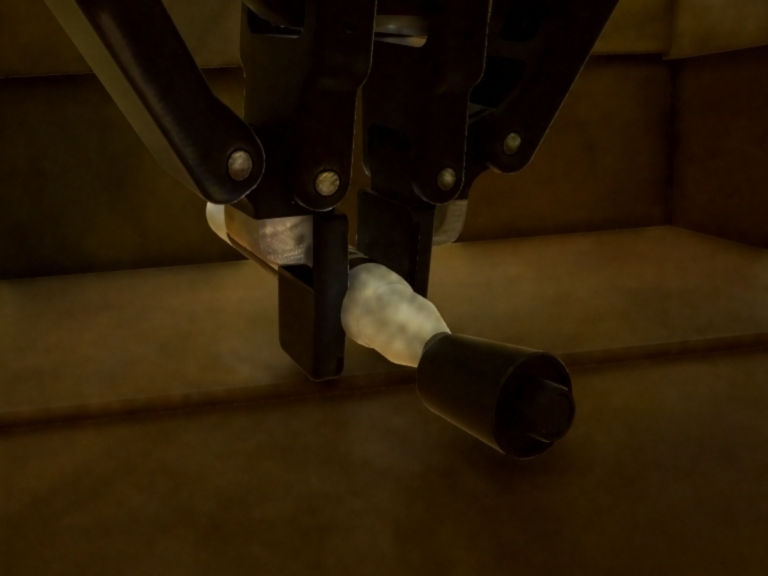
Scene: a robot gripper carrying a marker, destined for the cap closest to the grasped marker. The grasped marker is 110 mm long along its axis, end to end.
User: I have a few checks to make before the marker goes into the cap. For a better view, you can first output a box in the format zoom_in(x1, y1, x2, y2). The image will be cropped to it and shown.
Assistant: zoom_in(310, 250, 530, 470)
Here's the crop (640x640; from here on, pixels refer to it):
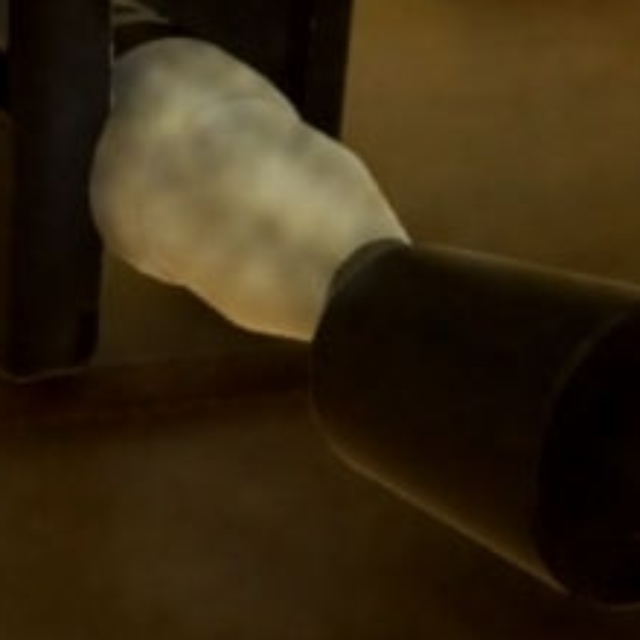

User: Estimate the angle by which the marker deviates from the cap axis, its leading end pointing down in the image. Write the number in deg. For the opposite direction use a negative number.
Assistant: 11

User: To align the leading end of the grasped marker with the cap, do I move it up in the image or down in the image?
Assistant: Down

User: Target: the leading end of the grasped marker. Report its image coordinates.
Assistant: (374, 294)

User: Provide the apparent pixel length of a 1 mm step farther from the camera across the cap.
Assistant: 11.7

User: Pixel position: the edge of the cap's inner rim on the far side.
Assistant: (481, 386)

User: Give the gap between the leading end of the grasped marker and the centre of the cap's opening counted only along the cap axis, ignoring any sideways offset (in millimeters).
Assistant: 4 mm

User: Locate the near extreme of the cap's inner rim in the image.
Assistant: (319, 328)

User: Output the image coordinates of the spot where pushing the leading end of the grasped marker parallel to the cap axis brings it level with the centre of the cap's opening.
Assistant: (408, 306)

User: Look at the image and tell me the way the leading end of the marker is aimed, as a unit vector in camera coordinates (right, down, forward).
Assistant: [0.51, 0.33, -0.79]
